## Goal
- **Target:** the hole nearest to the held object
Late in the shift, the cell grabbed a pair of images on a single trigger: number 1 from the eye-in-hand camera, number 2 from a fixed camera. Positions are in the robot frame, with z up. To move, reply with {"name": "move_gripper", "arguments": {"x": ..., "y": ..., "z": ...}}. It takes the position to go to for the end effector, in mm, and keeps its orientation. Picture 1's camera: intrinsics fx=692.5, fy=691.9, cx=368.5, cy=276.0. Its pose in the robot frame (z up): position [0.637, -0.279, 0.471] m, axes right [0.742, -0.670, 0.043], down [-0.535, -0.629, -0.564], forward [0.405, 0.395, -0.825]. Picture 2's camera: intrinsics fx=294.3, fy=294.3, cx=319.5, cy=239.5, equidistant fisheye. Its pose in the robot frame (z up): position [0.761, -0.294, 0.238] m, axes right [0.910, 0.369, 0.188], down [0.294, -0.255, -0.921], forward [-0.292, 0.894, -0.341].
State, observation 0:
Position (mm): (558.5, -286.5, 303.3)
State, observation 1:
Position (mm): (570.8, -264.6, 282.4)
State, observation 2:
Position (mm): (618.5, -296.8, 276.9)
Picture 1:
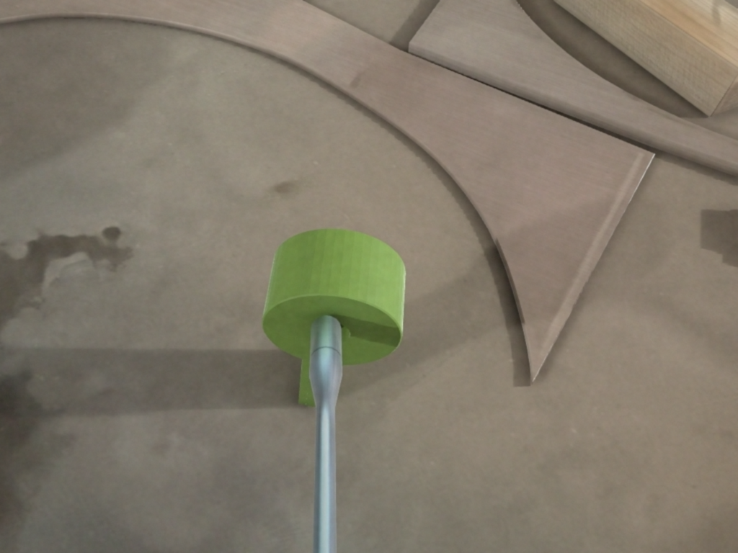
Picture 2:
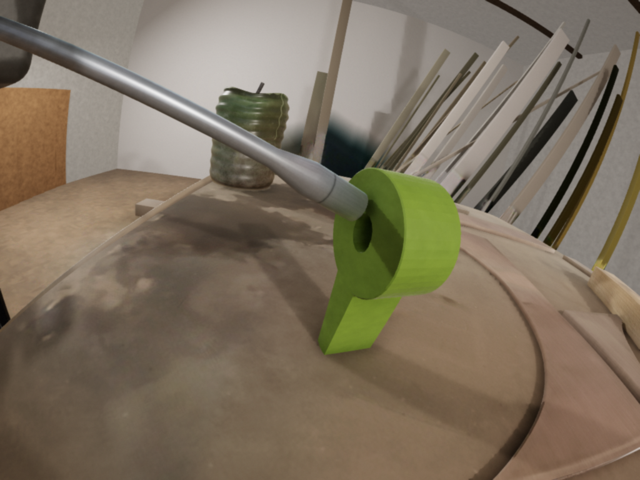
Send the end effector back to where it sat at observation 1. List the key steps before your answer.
Now at (618.5, -296.8, 276.9)
Move by (-47.7, 32.2, 5.5)
x: 618.5 - 47.7 = 570.8
y: -296.8 + 32.2 = -264.6
z: 276.9 + 5.5 = 282.4
Answer: {"name": "move_gripper", "arguments": {"x": 570.8, "y": -264.6, "z": 282.4}}
